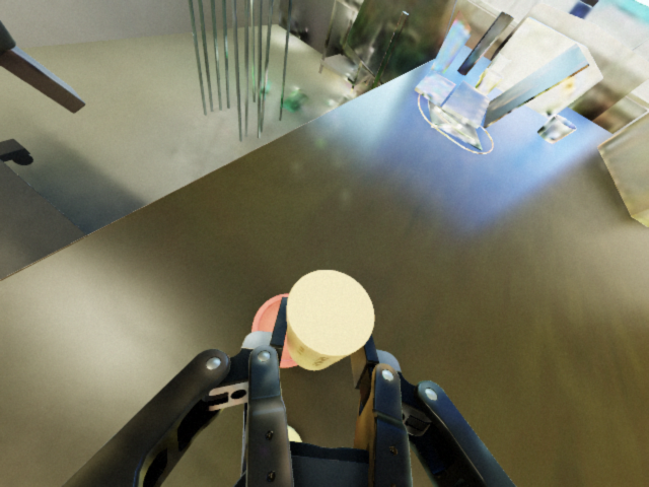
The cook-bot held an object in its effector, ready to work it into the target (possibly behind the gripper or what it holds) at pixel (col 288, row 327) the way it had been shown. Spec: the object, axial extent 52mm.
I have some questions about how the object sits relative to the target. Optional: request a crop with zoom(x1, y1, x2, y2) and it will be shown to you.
zoom(220, 260, 390, 430)
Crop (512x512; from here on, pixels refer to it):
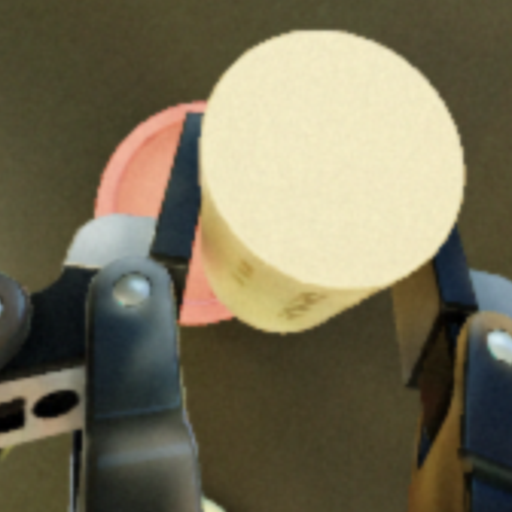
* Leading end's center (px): (282, 240)
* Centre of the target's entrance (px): (205, 203)
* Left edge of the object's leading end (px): (199, 238)
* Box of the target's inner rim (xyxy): [113, 116, 290, 303]
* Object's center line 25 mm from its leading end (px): (304, 200)
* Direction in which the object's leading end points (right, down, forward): [-0.22, 0.64, 0.73]
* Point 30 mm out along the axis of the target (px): (225, 179)
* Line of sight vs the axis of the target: 12.3 deg
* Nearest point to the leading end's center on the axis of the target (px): (219, 186)
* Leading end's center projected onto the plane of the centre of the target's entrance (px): (261, 251)
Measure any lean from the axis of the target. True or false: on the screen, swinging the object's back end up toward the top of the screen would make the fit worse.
True
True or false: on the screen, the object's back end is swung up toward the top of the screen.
True
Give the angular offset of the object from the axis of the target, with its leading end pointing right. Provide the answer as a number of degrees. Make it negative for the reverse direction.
3.5
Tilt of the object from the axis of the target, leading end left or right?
Right
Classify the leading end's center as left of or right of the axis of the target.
Right
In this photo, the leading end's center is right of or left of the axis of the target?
Right
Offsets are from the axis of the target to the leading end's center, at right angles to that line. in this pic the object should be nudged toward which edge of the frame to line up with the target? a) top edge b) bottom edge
a
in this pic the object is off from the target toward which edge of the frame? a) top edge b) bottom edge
b
